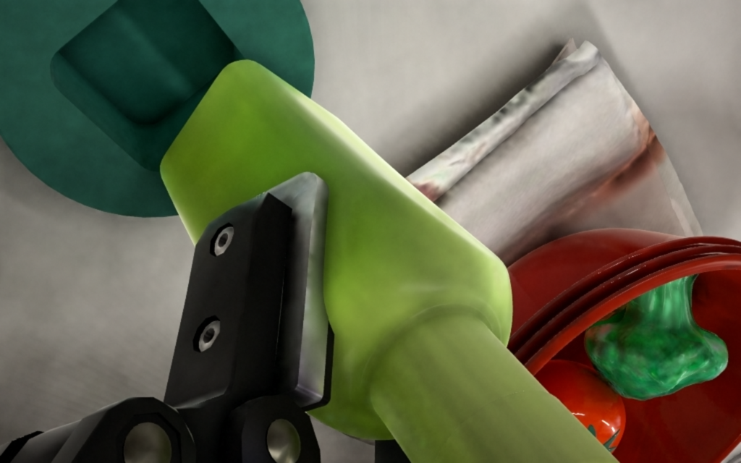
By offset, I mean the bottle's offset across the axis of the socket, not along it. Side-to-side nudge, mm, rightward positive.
-12.7 mm
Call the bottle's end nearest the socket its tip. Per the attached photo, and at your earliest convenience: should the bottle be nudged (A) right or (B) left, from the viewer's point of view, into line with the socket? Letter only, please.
B
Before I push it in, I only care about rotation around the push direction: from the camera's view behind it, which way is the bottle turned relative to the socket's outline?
Counterclockwise
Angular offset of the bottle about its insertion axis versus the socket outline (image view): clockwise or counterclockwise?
counterclockwise
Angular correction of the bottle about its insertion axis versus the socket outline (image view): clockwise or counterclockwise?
clockwise
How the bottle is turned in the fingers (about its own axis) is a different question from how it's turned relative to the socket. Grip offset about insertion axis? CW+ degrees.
-4.2°
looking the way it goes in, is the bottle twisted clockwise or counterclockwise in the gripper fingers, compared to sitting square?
counterclockwise
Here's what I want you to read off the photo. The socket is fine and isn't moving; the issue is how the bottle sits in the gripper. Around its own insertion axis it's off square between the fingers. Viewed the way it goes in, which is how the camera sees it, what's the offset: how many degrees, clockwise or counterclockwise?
4.2 degrees counterclockwise
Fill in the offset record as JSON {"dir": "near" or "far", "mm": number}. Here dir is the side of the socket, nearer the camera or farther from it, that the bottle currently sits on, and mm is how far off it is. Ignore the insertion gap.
{"dir": "far", "mm": 21.8}
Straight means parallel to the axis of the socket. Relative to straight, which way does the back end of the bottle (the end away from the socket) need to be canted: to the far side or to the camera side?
Far side
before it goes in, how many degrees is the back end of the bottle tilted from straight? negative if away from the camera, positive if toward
+2.3°
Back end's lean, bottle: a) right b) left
a
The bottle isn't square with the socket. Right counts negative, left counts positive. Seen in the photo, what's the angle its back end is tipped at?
-3.3°
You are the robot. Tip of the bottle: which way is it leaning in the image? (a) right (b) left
b
